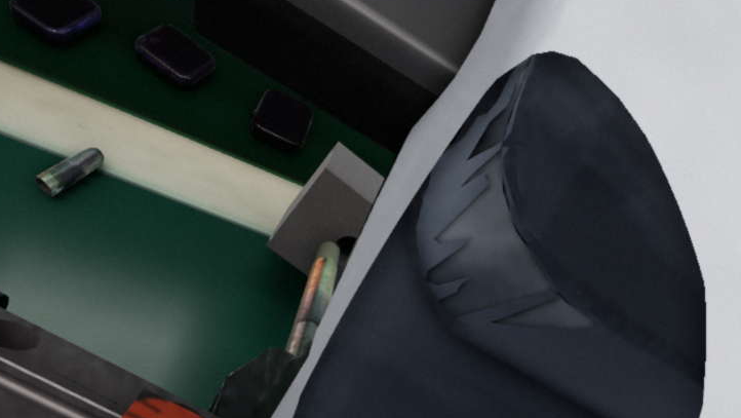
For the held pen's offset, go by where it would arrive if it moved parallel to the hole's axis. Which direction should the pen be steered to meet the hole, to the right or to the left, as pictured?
It should be steered to the right.
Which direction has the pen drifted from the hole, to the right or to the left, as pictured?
It has drifted to the left.
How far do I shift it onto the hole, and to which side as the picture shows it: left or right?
8.8 mm to the right
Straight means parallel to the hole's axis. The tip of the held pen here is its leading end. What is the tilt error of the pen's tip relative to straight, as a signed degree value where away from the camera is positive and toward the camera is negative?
-1.6°
